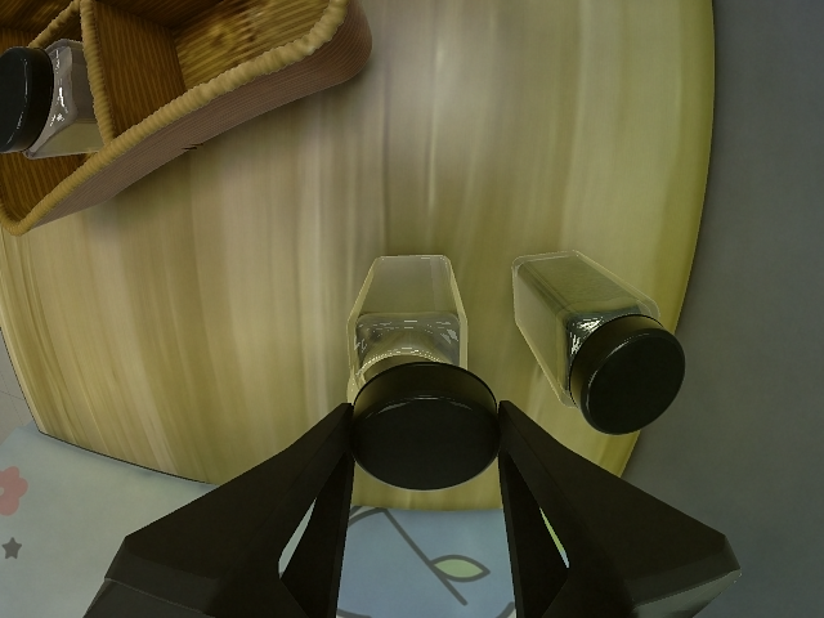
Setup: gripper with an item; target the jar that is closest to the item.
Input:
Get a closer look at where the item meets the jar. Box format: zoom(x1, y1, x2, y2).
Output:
zoom(220, 150, 520, 450)
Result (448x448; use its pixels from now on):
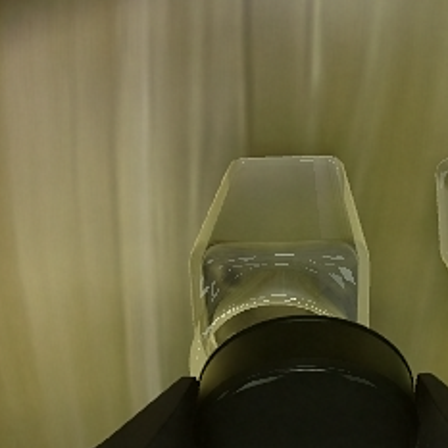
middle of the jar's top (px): [278, 372]
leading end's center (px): [305, 398]
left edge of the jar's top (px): [187, 369]
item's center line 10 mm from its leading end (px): [306, 435]
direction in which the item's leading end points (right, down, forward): [0.01, -0.50, 0.87]
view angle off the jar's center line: 35°
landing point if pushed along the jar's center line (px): [305, 381]

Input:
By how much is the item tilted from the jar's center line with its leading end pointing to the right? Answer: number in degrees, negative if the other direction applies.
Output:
0

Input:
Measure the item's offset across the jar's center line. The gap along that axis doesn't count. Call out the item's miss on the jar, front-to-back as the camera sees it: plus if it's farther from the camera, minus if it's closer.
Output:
+2 mm

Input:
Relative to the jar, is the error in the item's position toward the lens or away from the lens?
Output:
Away from the lens

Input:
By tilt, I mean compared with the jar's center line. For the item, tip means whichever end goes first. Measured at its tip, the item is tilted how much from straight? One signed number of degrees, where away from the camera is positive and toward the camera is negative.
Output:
-8°
